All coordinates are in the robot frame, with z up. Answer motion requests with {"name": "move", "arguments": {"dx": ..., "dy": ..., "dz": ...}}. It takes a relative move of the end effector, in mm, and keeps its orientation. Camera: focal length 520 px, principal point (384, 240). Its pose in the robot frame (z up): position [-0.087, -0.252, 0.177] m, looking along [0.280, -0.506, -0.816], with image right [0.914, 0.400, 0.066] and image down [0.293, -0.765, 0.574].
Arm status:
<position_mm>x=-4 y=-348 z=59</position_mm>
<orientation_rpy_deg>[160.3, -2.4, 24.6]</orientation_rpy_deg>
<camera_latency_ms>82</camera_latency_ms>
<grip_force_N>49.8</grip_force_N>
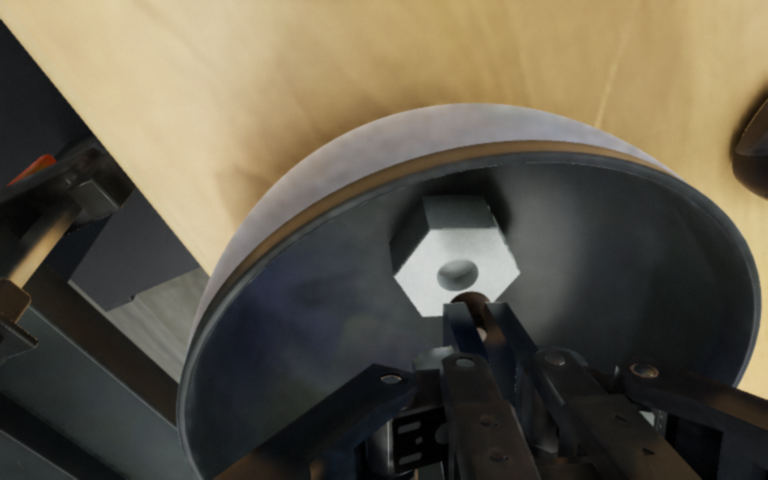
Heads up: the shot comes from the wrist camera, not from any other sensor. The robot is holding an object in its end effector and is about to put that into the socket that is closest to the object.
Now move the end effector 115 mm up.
{"name": "move", "arguments": {"dx": 0, "dy": 0, "dz": 115}}
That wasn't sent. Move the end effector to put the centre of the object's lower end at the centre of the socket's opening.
{"name": "move", "arguments": {"dx": 2, "dy": -3, "dz": -23}}
